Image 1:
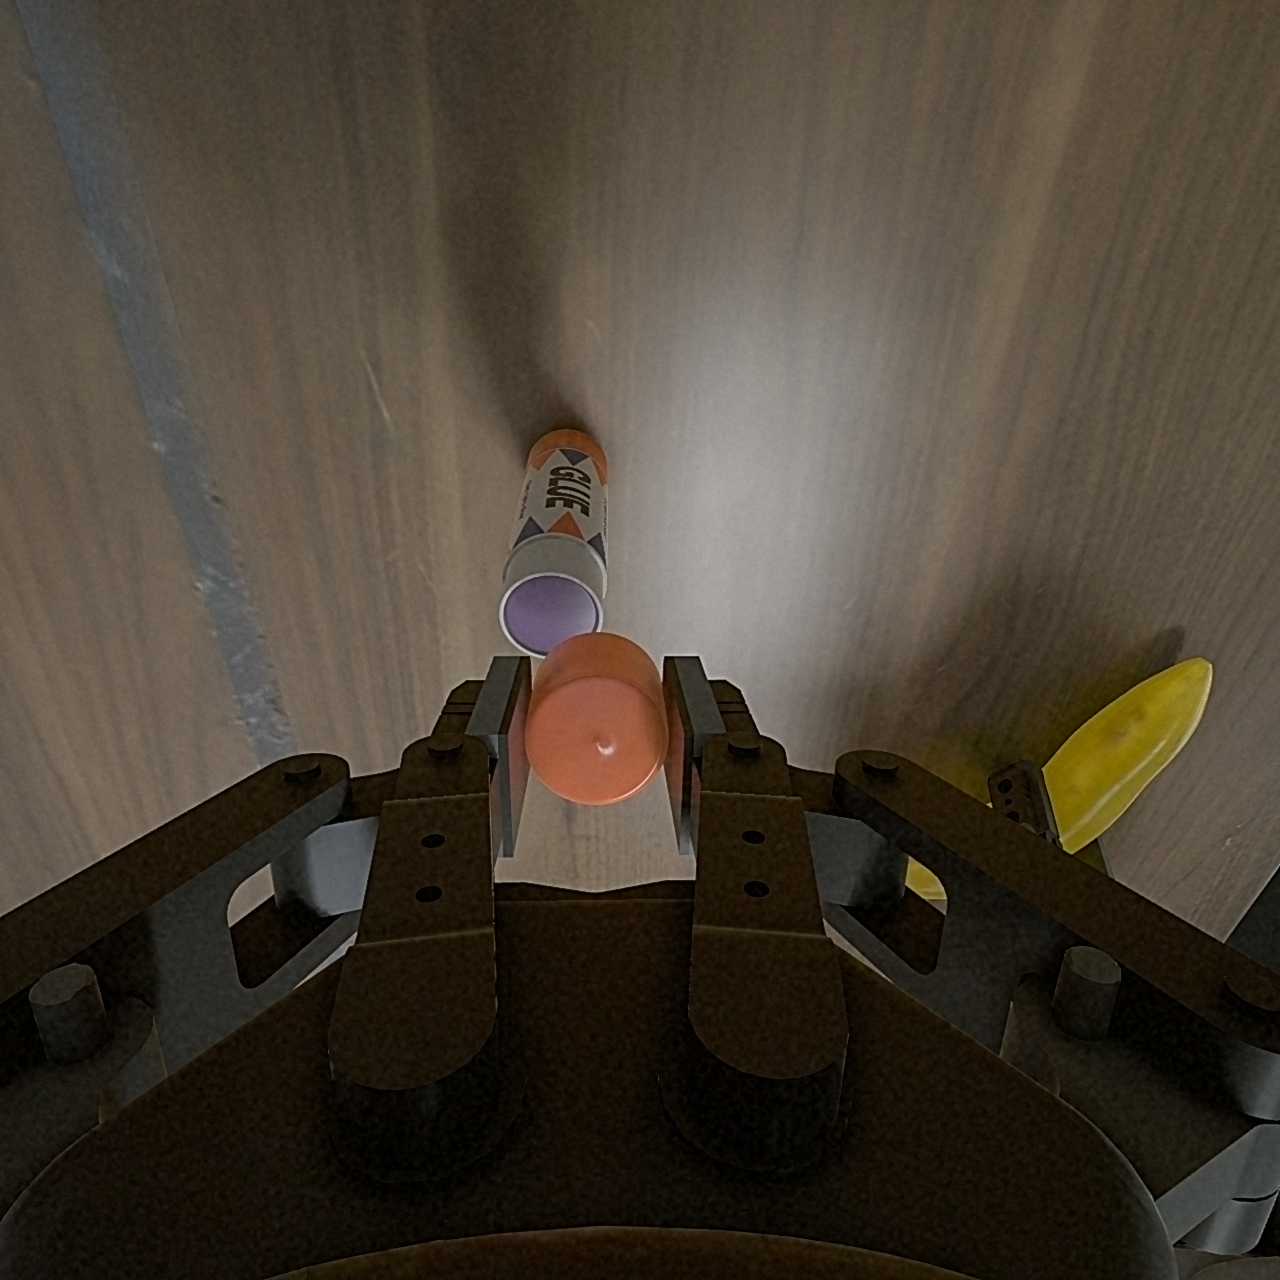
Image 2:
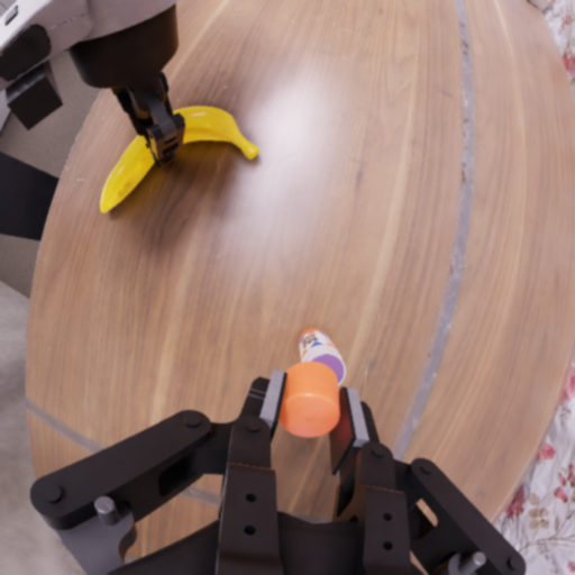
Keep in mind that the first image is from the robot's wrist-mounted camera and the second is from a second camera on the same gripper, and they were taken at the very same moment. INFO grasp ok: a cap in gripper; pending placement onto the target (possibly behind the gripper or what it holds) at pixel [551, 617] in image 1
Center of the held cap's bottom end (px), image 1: (598, 693)
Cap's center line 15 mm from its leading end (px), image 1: (597, 721)
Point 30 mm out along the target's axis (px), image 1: (542, 694)
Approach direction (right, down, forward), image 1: [-0.03, -0.56, 0.83]
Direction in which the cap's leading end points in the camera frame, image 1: [-0.04, -0.29, 0.96]
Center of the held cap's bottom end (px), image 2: (310, 384)
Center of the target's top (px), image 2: (325, 372)
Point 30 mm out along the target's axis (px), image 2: (332, 390)
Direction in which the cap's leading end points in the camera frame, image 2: [0.09, -0.29, 0.95]
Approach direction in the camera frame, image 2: [0.01, 0.00, 1.00]
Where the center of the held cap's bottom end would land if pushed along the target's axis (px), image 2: (306, 367)
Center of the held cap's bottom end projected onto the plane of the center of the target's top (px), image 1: (599, 618)
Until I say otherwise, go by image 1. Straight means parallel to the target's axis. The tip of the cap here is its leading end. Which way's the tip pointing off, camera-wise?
Away from the camera.
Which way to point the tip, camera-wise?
Toward the camera.
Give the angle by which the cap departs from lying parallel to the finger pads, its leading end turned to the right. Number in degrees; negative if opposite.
0
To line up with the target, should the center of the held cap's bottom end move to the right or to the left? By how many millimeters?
11.5 mm left
